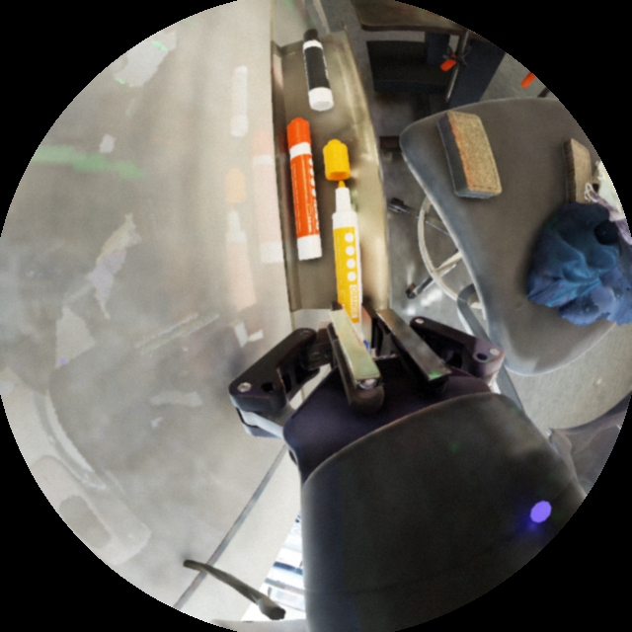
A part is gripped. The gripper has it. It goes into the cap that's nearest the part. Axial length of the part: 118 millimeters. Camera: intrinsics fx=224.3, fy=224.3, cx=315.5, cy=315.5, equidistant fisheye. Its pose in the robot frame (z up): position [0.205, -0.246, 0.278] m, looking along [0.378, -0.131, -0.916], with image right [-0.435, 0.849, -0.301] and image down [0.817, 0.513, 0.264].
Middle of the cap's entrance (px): (338, 176)
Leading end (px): (341, 181)
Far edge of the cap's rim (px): (338, 179)
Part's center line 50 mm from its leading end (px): (348, 248)
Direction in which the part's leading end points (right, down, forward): [-0.09, -0.97, -0.21]
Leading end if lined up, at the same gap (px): (339, 183)
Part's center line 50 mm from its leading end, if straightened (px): (348, 248)
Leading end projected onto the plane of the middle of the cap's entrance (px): (340, 174)
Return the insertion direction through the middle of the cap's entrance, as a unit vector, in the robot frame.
[-0.83, -0.55, -0.06]
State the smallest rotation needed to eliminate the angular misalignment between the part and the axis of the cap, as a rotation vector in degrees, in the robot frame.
[1, -1, 0]
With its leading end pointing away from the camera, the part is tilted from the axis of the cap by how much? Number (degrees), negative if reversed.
-1
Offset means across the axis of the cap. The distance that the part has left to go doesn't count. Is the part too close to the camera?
Yes.
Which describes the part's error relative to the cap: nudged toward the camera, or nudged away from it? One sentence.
It's nudged toward the camera.
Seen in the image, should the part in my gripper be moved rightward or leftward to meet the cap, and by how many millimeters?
Leftward, 1.7 mm
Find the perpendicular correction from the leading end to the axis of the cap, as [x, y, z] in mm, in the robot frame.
[1.4, -1.8, -2.8]
